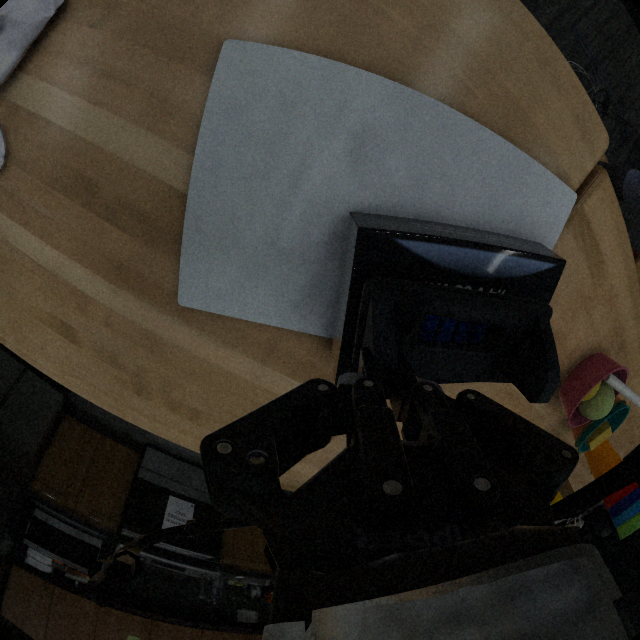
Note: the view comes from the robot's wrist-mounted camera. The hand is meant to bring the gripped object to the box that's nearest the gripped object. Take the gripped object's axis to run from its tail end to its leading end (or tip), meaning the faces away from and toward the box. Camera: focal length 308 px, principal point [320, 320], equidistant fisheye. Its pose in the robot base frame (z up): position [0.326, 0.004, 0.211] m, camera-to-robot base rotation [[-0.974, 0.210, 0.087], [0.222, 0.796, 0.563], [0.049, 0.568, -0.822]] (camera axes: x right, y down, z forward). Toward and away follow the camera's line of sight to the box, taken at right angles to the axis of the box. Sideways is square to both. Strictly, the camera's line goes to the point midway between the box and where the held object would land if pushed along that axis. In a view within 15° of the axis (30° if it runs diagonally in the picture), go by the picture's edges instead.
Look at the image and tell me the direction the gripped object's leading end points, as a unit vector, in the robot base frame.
[-0.10, 0.06, -0.99]
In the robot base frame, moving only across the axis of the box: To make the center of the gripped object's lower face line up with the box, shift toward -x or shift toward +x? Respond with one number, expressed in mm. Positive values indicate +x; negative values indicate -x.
-11.3
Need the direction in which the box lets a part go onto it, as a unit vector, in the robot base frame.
[0.00, 0.00, -1.00]
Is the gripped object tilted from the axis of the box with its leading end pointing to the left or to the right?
right
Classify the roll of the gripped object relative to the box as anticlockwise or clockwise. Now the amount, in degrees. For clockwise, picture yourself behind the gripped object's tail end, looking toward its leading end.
0°
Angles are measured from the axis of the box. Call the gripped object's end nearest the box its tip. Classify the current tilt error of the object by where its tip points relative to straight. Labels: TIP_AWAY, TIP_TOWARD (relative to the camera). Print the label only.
TIP_AWAY
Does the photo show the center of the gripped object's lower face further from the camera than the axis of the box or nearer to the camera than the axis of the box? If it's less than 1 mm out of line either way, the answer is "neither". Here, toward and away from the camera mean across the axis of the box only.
nearer
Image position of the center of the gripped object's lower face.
[456, 332]
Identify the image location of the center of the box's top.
[459, 324]
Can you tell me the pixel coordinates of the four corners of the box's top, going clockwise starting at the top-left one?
[359, 228], [567, 261], [510, 380], [335, 386]
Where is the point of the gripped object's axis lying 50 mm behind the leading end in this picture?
[480, 385]
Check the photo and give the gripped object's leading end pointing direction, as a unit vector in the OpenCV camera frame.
[0.07, -0.54, 0.84]
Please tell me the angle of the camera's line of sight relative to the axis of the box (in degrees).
45°
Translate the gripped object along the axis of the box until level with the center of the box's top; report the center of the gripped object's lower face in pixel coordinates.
[446, 317]
